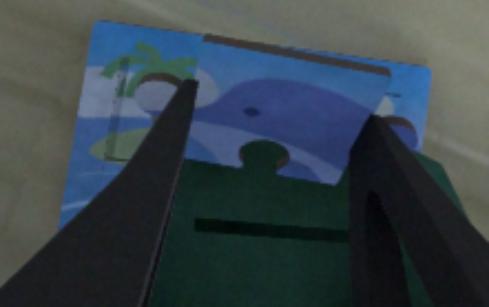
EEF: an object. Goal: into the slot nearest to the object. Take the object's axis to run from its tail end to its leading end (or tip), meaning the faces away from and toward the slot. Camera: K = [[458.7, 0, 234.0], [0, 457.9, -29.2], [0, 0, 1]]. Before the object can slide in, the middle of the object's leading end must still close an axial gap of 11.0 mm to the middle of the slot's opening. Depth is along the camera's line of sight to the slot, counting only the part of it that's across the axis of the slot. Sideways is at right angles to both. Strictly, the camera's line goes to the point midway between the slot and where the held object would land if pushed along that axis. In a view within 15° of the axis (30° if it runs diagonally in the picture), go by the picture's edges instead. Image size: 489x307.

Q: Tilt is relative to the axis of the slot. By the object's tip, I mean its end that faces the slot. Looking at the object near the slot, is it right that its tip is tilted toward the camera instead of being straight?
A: No
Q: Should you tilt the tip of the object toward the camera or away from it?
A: toward
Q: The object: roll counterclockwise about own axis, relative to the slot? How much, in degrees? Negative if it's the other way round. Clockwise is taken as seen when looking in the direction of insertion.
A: -6
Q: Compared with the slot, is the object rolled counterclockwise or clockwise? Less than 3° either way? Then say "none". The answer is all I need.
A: Clockwise
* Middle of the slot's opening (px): (323, 234)
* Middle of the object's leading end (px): (258, 166)
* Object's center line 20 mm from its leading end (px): (276, 115)
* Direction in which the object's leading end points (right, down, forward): [-0.18, 0.81, 0.55]
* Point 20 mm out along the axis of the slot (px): (350, 185)
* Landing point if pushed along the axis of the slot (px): (248, 193)
